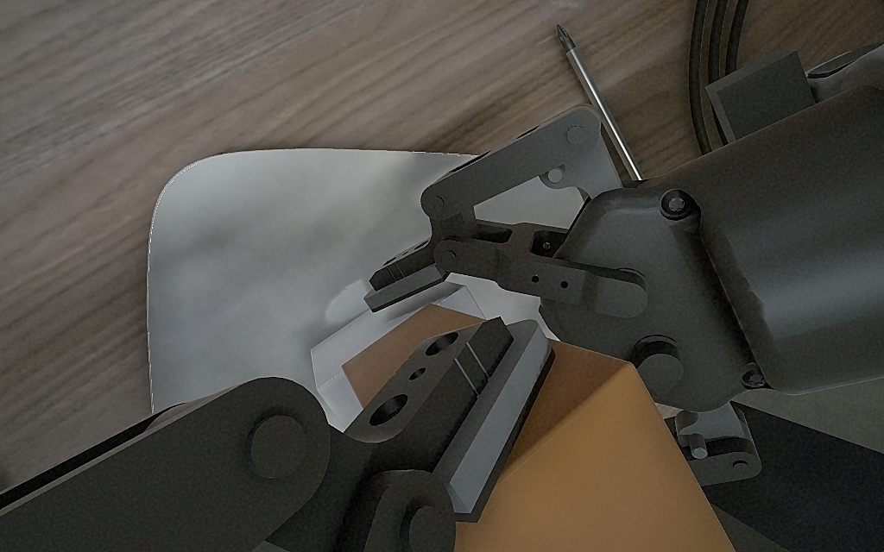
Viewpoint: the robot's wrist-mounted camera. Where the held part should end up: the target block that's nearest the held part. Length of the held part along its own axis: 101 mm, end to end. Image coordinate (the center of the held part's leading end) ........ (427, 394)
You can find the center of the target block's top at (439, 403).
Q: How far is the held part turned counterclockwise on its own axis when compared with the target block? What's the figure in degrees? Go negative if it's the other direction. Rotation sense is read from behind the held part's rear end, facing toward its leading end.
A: 0.2

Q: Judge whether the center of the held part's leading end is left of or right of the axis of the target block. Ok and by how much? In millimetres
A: left, 6.9 mm

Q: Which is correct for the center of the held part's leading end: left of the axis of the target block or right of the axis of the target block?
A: left

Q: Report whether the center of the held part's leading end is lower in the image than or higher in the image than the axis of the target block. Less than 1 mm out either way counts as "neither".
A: higher

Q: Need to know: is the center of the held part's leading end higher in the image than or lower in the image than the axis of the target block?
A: higher

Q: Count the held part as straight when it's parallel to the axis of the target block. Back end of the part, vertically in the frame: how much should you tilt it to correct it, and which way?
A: 1.6°, down
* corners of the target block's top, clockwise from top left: (314, 389), (466, 283), (545, 415), (413, 524)
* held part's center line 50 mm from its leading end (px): (485, 448)
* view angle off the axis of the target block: 25.8°
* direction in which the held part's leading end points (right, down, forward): [-0.32, -0.03, 0.95]
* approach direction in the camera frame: [-0.31, -0.06, 0.95]
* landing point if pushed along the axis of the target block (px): (421, 388)
